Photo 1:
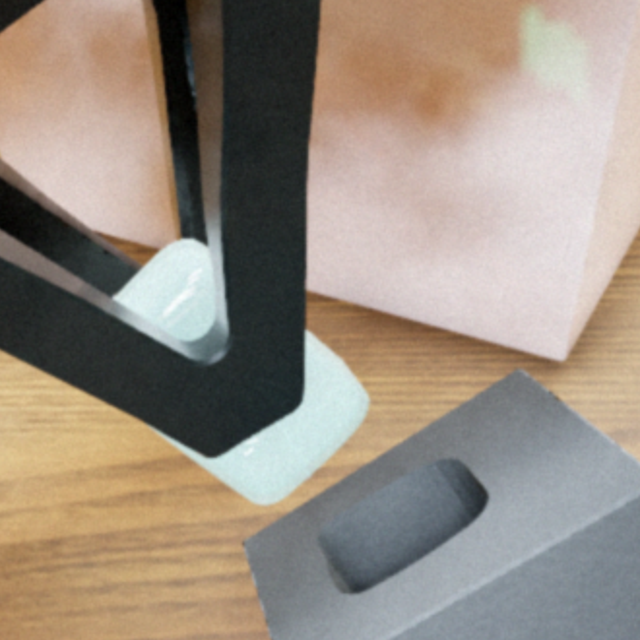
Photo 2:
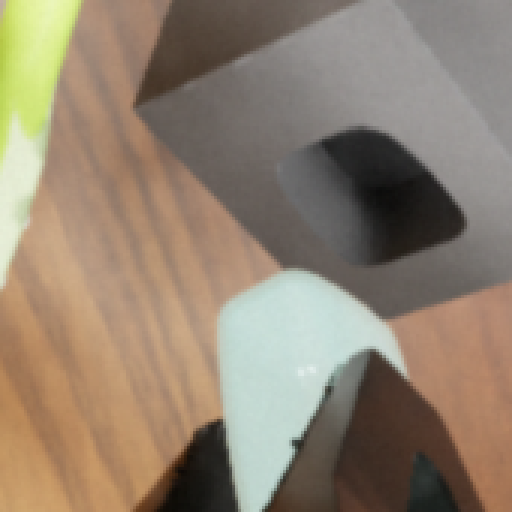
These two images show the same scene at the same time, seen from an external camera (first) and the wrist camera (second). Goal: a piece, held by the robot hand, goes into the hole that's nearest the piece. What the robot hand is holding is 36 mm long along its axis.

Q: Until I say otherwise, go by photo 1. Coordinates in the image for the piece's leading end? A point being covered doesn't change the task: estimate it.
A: (310, 440)
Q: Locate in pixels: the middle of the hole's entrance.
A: (398, 521)
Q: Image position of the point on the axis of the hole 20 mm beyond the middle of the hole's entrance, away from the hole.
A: (323, 414)
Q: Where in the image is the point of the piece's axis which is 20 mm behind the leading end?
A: (218, 365)
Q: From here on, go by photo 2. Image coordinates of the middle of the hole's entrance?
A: (367, 199)
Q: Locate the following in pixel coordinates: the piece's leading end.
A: (300, 311)
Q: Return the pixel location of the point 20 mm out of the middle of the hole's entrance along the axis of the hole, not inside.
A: (350, 318)
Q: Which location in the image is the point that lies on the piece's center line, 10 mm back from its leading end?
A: (311, 377)
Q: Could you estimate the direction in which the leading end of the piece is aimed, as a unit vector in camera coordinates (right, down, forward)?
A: [-0.12, -0.71, 0.69]
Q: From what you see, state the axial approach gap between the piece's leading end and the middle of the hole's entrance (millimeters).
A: 12.0 mm
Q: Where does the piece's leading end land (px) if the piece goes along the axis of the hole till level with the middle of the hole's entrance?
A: (312, 244)
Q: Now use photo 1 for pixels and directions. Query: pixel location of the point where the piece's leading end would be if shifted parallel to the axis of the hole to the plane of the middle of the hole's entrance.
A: (352, 499)
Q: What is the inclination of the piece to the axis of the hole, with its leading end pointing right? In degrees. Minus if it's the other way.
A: 12
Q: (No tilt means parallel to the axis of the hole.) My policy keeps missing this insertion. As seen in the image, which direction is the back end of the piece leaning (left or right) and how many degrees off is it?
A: Left, 12 degrees
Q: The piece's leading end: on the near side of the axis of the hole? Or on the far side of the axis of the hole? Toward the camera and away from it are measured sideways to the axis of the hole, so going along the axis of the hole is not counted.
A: far side
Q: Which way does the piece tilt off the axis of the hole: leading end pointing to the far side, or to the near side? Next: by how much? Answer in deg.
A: far side, 11°
